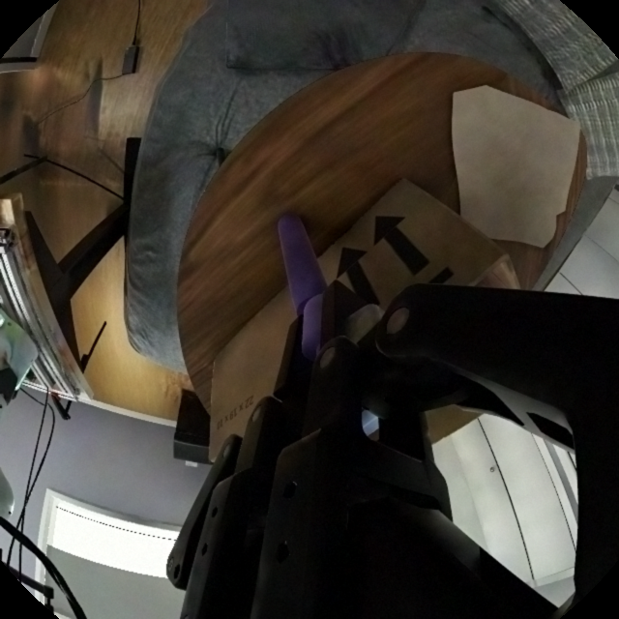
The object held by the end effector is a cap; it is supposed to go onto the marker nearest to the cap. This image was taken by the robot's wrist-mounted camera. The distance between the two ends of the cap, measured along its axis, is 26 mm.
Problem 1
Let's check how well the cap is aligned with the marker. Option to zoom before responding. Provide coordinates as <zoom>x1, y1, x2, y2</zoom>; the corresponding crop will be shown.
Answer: <zoom>260, 240, 370, 350</zoom>
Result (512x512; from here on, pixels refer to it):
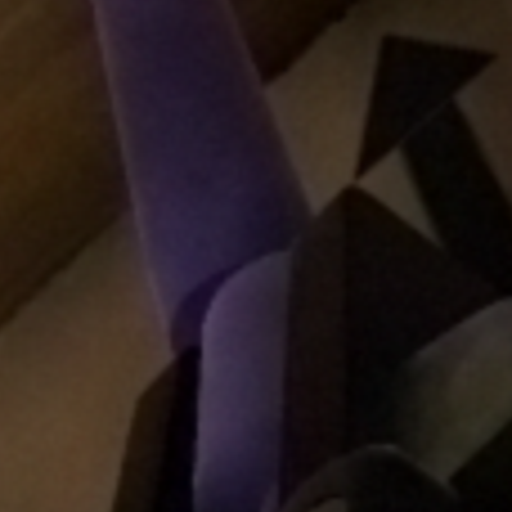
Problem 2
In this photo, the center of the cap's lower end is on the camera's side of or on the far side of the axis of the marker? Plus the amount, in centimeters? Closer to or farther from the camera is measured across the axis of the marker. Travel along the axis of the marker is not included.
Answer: camera's side, 0.59 cm
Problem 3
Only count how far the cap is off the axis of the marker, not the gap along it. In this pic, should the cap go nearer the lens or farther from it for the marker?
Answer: Farther
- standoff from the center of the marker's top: 0.74 cm
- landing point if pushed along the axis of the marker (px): [283, 269]
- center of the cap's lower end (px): [300, 326]
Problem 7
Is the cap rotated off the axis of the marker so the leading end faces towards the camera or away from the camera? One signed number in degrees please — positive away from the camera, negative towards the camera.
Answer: 6
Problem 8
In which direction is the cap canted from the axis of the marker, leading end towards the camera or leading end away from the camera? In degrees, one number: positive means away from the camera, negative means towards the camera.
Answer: 6
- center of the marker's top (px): [256, 329]
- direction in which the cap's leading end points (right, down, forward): [-0.04, -0.60, 0.80]
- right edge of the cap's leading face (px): [397, 304]
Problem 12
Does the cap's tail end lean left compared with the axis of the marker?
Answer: yes
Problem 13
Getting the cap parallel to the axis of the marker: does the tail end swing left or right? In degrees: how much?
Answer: right, 6°
